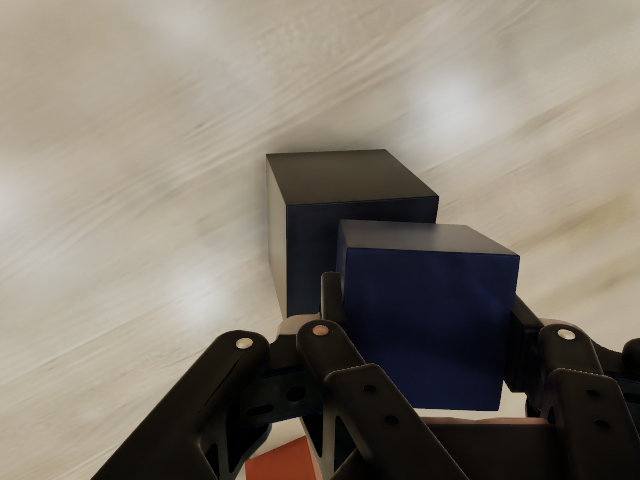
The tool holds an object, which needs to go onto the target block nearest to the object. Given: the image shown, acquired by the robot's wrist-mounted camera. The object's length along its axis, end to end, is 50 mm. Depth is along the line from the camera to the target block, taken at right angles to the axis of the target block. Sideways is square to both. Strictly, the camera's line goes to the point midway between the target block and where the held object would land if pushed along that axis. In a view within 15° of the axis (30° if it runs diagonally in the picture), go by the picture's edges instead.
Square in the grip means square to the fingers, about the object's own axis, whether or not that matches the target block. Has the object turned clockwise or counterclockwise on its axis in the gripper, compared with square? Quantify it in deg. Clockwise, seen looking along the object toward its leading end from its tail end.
2 deg clockwise

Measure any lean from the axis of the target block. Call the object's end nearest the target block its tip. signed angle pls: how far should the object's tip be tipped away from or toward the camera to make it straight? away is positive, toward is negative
-20°

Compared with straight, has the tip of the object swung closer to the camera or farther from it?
farther

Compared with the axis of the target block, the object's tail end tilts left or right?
Left

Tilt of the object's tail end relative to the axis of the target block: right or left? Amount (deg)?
2 deg left

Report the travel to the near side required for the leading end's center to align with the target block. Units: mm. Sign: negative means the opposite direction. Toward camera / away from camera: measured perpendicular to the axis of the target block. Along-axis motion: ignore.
-1

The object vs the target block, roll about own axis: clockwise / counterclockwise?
Clockwise

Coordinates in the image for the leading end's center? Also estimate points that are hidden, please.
(397, 283)

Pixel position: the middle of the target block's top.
(360, 269)

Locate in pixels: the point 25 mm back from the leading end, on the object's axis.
(409, 304)

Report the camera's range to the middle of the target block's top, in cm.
20.9 cm

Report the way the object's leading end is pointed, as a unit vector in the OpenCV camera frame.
[0.00, -0.21, 0.98]

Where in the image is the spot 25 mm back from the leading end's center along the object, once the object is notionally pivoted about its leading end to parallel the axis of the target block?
(422, 321)

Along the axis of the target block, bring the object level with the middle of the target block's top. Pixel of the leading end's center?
(379, 255)

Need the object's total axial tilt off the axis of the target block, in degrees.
20
